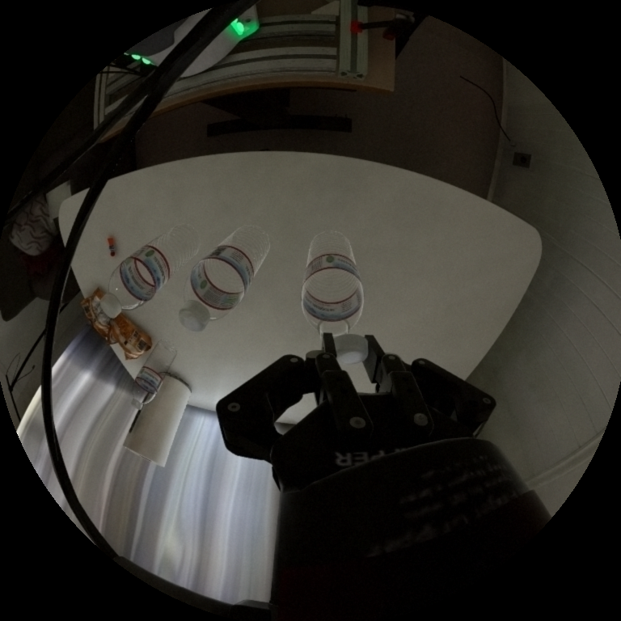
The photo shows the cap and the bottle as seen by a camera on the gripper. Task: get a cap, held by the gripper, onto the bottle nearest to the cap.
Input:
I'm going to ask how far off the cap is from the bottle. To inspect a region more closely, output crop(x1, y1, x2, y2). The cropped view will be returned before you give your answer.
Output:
crop(300, 280, 410, 390)
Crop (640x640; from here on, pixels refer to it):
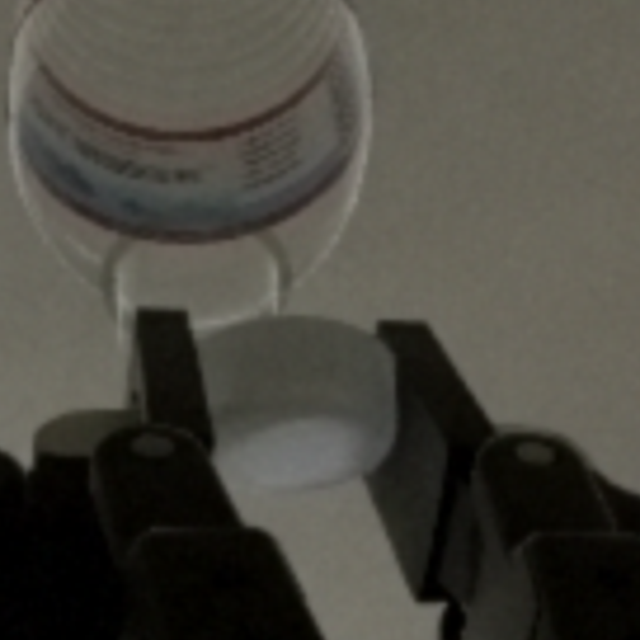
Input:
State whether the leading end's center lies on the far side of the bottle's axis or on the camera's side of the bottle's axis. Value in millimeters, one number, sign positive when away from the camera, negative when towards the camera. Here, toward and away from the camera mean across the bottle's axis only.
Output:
-2
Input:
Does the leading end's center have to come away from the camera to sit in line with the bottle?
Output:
yes
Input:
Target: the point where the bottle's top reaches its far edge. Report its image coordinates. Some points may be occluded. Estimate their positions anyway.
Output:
x=204, y=389
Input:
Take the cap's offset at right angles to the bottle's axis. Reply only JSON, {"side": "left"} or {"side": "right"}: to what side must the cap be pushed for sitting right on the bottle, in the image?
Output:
{"side": "left"}
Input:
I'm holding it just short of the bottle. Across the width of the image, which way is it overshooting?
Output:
To the right.
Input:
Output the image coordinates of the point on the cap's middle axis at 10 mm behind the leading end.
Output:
x=288, y=440
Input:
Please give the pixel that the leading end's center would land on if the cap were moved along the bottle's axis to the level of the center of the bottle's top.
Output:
x=278, y=314
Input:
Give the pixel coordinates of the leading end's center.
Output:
x=285, y=372
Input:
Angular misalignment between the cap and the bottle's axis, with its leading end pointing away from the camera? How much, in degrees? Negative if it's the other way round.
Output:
-14
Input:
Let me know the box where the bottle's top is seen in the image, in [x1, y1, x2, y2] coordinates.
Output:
[117, 273, 280, 390]
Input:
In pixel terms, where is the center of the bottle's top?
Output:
x=198, y=334
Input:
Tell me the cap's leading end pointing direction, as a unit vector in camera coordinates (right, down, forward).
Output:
[0.05, -0.78, 0.62]
